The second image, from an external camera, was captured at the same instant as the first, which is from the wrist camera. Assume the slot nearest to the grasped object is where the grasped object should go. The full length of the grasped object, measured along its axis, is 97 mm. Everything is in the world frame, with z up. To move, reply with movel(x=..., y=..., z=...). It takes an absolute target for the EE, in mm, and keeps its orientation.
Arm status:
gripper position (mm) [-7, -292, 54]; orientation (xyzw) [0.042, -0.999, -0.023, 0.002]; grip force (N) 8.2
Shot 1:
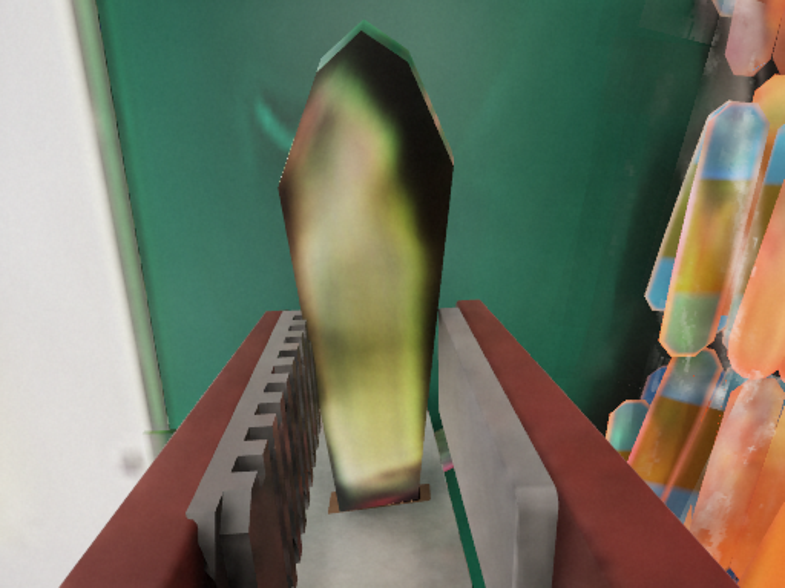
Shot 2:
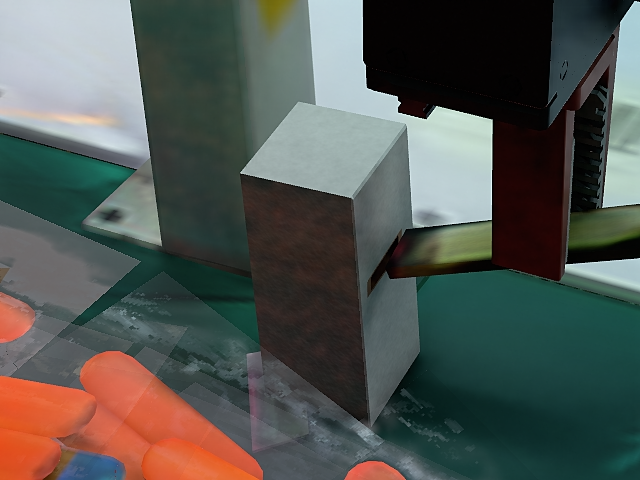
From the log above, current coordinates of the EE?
[-7, -292, 54]
